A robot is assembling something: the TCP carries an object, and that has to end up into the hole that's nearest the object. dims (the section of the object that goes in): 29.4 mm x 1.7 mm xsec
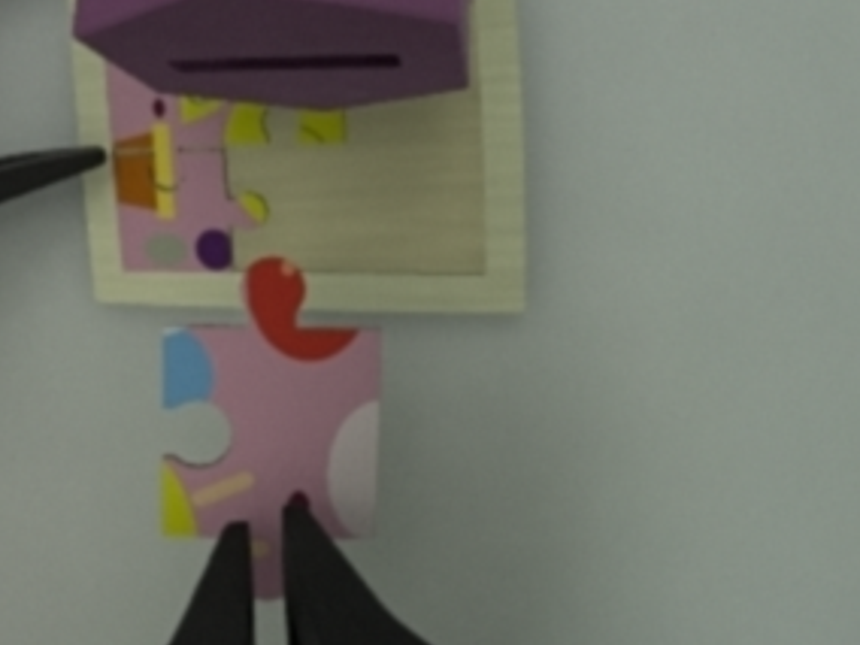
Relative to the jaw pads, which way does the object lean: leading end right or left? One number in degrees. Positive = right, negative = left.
3
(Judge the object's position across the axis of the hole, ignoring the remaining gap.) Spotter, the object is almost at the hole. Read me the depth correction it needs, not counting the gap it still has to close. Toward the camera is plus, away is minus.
-3 mm
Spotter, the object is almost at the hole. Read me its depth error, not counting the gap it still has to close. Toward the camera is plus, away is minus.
+3 mm
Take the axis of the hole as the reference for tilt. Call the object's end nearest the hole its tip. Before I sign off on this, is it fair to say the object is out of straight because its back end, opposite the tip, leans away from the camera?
Yes
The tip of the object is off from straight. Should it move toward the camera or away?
away
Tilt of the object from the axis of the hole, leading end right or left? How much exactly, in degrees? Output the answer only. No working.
4 deg left
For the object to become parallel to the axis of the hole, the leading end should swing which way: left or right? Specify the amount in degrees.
4 deg right
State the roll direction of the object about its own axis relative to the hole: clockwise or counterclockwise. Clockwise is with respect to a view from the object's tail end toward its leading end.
Clockwise
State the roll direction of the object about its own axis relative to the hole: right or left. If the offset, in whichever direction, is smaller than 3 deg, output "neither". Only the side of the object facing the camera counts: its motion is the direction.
Right
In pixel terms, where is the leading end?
(272, 255)
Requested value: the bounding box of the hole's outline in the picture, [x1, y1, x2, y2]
[165, 54, 402, 72]
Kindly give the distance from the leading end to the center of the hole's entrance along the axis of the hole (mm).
28
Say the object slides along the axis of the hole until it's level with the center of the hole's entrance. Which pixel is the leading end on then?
(283, 56)
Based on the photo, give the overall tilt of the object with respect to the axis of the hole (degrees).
5
